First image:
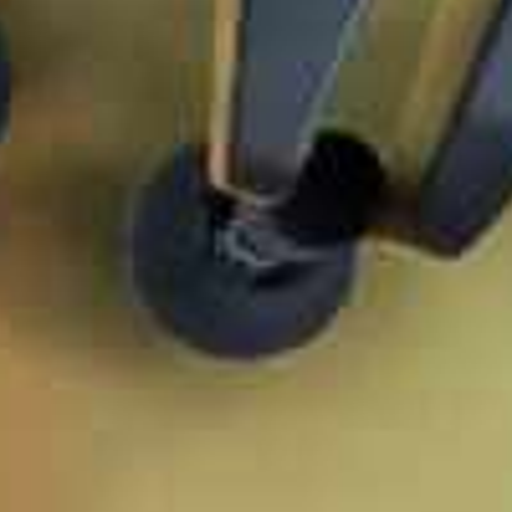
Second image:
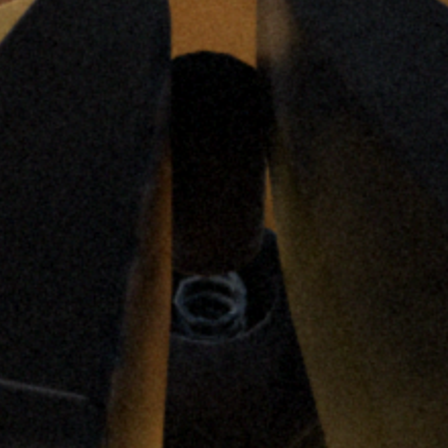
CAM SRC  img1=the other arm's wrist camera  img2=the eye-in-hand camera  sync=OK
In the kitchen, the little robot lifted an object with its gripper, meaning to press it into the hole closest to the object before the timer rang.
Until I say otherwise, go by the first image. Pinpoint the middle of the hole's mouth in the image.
(266,226)
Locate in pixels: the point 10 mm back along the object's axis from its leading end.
(318,193)
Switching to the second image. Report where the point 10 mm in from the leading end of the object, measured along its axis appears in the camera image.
(206,118)
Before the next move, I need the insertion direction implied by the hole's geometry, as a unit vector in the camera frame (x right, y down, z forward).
[0.10, 0.74, 0.67]
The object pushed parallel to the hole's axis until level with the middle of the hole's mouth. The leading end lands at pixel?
(207,286)
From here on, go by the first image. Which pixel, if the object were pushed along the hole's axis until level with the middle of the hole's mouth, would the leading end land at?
(271,221)
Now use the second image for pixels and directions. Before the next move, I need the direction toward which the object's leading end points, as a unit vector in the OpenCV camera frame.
[0.03, 0.85, 0.52]
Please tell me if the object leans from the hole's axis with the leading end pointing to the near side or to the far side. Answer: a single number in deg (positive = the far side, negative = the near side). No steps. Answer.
-10
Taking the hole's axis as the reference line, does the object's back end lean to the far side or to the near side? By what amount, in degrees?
10° to the far side
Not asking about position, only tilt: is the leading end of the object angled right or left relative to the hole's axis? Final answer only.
left
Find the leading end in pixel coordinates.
(204,238)
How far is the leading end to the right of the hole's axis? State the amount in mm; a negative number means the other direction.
-0.2
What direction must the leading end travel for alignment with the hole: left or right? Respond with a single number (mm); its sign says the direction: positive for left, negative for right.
-0.2
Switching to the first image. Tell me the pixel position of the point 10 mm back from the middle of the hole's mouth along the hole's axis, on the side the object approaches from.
(308,194)
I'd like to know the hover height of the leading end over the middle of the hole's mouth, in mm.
5.2
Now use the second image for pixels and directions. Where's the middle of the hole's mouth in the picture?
(209,281)
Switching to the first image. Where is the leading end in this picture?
(292,206)
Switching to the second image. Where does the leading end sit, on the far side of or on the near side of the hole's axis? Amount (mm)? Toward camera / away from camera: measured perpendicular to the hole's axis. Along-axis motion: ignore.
0.4 mm to the near side
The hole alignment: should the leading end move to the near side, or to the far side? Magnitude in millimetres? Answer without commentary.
0.4 mm to the far side
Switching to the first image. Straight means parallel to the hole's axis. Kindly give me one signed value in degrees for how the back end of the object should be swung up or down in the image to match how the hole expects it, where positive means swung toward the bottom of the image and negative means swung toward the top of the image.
-8°
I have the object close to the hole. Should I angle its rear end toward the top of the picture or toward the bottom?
Top
